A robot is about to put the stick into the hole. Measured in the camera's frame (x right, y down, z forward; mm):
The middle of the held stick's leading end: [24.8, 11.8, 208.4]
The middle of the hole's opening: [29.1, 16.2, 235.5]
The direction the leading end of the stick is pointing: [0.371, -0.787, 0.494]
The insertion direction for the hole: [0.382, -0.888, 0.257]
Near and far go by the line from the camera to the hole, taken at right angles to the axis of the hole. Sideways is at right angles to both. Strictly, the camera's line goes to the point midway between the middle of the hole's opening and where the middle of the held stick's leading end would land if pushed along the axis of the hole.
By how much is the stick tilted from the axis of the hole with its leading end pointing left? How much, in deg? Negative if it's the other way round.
0
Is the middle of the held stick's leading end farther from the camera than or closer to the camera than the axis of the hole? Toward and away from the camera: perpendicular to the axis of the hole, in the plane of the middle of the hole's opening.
closer
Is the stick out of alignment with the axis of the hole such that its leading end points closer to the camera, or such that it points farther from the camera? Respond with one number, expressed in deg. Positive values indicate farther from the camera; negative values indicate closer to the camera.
15
